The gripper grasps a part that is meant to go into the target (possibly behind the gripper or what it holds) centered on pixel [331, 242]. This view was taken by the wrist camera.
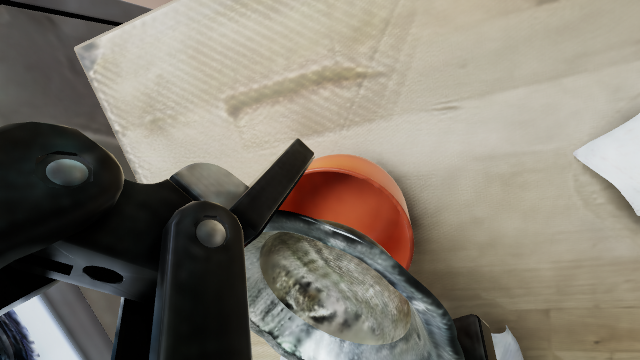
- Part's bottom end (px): (342, 259)
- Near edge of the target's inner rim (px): (351, 175)
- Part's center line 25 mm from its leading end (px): (317, 311)
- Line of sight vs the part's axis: 52°
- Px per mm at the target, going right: 2.1
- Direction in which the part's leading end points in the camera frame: [0.41, -0.51, 0.75]
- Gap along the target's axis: 0.0135 m
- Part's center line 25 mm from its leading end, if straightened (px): (330, 303)

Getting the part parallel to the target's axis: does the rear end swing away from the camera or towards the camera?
Towards

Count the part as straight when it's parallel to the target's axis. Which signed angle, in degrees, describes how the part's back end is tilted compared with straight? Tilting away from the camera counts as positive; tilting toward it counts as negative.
+15°

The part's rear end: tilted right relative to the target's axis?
No

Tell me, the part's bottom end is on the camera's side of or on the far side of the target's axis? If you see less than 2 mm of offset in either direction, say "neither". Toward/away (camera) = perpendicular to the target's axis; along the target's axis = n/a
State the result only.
Camera's side

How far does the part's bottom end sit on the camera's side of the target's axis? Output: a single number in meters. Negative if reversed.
0.0032
